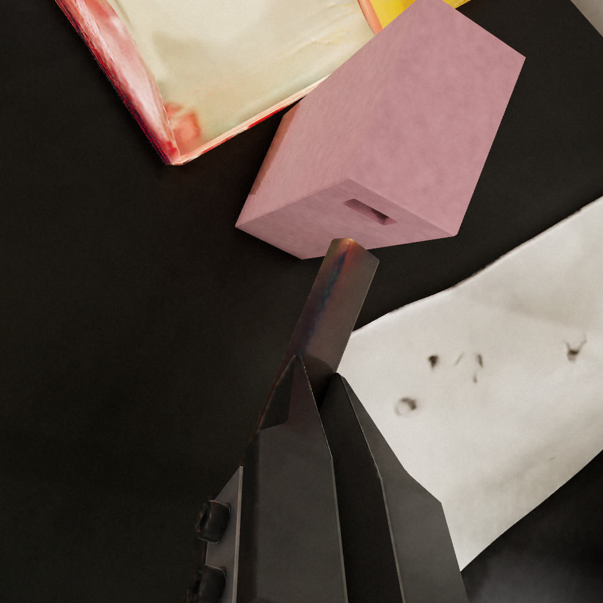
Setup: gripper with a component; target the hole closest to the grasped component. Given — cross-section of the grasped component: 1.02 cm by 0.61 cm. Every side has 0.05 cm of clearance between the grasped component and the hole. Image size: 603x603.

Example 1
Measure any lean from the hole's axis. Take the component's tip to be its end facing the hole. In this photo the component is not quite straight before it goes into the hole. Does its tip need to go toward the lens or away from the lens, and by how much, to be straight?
Toward the lens, 6.7°
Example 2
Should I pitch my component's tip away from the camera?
No.
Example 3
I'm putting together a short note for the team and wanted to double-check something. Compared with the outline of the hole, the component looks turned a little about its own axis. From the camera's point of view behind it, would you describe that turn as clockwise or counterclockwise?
Clockwise
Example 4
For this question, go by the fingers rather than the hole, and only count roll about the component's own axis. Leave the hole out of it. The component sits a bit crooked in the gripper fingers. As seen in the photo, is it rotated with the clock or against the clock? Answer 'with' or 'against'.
with
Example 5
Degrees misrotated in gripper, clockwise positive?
+17.8°
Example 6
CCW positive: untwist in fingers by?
+17.8°
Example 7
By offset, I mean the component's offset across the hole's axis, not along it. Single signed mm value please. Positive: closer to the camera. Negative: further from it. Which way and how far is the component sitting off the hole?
-3.2
